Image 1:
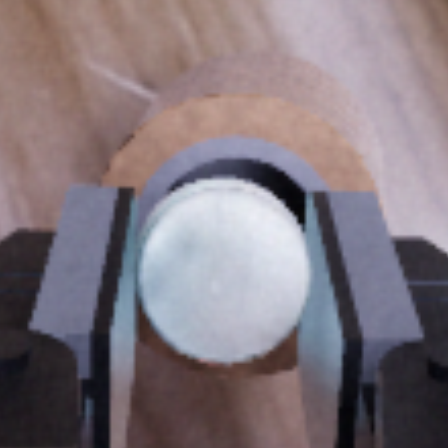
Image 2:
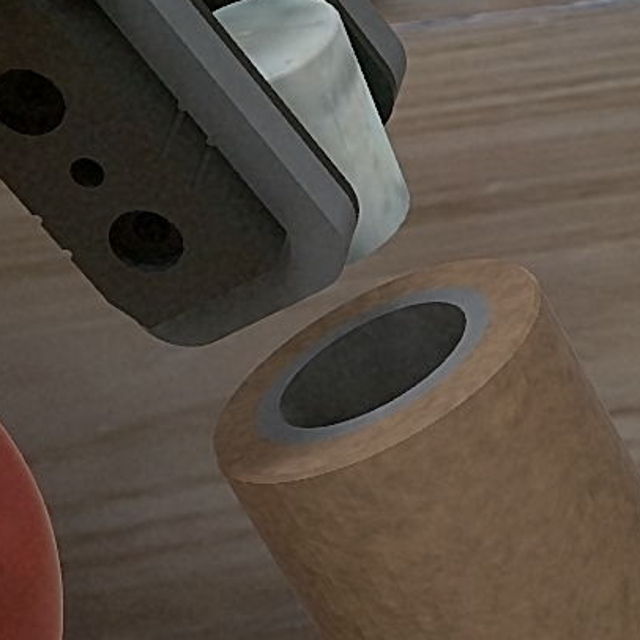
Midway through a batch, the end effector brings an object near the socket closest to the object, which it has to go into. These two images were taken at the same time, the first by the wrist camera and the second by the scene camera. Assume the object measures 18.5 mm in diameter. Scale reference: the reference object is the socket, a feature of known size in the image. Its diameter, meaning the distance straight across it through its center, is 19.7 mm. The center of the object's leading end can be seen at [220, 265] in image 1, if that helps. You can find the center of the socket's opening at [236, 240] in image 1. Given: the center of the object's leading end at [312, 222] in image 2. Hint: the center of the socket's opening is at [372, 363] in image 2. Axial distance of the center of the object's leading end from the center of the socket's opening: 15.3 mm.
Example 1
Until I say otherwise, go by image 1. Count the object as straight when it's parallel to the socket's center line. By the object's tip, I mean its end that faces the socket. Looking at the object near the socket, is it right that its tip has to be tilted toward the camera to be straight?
Yes
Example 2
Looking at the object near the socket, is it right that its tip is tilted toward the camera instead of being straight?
No
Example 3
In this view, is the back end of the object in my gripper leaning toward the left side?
No
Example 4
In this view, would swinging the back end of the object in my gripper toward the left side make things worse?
No
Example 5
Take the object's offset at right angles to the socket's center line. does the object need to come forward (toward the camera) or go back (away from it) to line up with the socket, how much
back, 1.4 mm
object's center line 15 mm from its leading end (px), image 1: [223, 274]
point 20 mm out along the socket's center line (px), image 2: [271, 187]
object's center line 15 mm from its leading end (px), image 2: [266, 84]
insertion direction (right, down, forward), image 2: [0.46, 0.81, 0.35]
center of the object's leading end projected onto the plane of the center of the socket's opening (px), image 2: [387, 356]
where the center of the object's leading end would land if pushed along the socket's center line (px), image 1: [233, 227]
